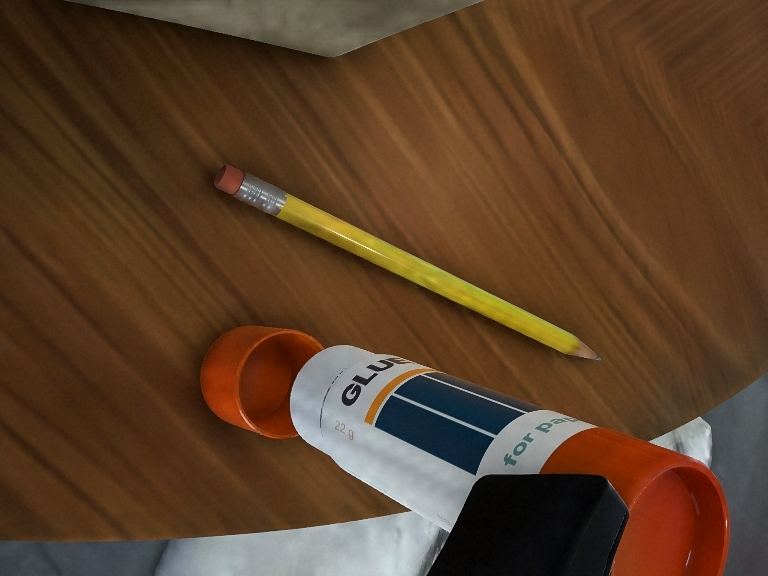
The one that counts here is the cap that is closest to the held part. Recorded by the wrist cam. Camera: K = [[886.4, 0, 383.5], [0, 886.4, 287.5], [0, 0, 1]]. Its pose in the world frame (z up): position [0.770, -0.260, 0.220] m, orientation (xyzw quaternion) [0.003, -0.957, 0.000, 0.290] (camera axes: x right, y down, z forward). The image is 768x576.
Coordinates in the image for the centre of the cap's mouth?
[286, 383]

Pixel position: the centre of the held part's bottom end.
[332, 394]

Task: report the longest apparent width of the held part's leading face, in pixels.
98 px

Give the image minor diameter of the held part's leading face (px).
83 px

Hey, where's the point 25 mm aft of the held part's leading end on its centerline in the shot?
[391, 419]

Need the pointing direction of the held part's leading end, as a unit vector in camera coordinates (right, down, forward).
[-0.54, -0.10, 0.84]

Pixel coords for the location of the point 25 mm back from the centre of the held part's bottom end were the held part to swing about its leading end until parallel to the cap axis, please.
[393, 407]

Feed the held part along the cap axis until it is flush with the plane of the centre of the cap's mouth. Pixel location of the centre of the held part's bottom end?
[292, 386]

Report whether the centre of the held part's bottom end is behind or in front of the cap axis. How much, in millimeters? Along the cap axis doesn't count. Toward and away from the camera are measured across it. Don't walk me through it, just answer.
behind, 2.0 mm

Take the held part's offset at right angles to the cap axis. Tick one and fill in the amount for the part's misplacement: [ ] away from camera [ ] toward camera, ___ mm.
Away from camera, 2.0 mm

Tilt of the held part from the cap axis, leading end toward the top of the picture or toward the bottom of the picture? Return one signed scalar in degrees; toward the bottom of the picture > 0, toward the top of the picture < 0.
-6

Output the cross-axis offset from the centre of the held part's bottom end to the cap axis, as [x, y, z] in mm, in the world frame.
[1.9, -0.9, 0.0]

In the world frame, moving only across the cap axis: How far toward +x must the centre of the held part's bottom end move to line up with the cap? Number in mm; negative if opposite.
1.9

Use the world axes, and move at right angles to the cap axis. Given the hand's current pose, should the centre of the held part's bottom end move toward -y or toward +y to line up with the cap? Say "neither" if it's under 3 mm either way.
neither

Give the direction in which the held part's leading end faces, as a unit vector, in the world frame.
[-0.02, -0.10, -0.99]

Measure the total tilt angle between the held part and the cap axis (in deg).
6°

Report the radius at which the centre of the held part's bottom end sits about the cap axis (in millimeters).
2.1 mm
